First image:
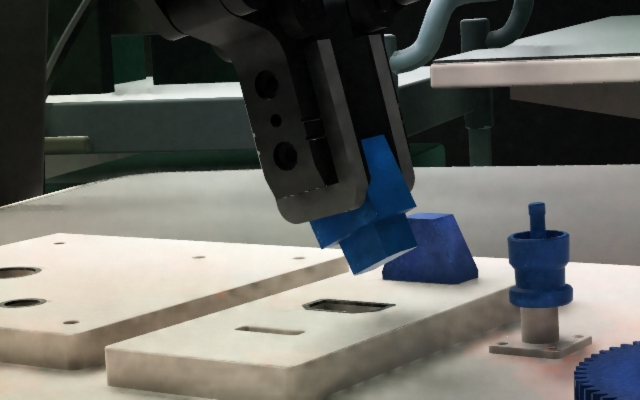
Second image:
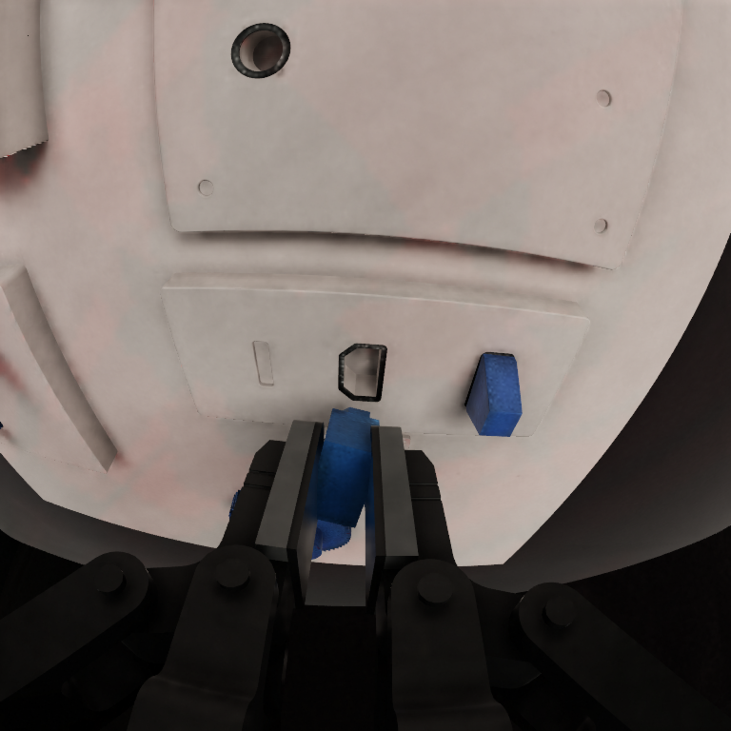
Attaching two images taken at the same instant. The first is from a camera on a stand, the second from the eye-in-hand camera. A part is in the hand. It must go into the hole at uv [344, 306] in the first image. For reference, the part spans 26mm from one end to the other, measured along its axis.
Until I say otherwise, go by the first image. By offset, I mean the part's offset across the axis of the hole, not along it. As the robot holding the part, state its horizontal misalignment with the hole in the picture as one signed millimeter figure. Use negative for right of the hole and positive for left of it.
-9 mm
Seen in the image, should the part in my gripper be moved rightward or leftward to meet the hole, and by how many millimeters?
Leftward, 9 mm
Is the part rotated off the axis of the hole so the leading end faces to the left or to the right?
right
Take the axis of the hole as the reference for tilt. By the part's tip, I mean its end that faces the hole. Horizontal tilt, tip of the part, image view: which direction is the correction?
Left
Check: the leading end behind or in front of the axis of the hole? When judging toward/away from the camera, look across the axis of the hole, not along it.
in front
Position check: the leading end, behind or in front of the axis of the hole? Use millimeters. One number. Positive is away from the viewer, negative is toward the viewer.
-9
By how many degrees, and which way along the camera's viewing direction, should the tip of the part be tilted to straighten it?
15° away from the camera
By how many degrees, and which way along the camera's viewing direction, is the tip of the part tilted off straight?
15° toward the camera
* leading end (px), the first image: (383, 262)
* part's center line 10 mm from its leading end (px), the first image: (365, 222)
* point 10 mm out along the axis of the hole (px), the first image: (342, 263)
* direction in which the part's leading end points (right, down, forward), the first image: [0.39, 0.91, -0.13]
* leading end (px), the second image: (347, 434)
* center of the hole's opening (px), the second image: (361, 374)
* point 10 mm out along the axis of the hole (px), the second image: (359, 400)
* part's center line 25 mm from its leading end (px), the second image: (342, 484)
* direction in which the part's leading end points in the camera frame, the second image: [0.00, -0.28, 0.96]
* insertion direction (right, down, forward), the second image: [0.04, -0.65, 0.76]
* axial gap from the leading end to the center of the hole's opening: 11 mm
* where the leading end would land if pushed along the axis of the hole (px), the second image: (350, 405)
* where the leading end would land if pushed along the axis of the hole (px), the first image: (385, 312)
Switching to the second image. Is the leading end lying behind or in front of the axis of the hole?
behind
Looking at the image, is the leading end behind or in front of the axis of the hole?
behind
